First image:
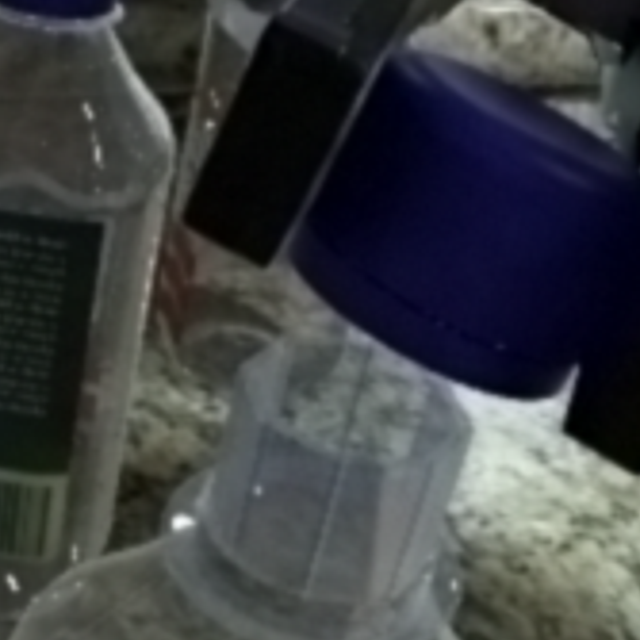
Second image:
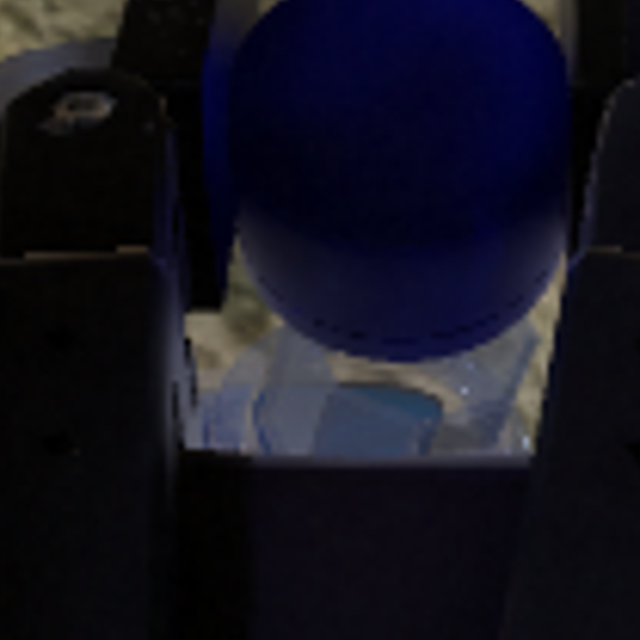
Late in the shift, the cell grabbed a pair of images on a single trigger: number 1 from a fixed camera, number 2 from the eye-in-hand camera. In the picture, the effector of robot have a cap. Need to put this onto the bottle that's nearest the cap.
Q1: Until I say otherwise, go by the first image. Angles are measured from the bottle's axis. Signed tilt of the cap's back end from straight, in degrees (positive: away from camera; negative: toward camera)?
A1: +8.3°
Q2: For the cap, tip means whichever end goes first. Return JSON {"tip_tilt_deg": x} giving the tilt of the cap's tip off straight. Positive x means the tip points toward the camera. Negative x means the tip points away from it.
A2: {"tip_tilt_deg": 8.3}
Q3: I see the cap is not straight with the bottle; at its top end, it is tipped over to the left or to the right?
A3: It is tipped to the right.
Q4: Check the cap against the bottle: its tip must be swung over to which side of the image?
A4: Right
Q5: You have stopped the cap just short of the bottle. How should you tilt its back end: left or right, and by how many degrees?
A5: Left, 12.7°
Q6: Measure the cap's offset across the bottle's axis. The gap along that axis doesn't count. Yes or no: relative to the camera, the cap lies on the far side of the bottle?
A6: No
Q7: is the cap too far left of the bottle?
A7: no
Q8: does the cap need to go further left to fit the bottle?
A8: yes
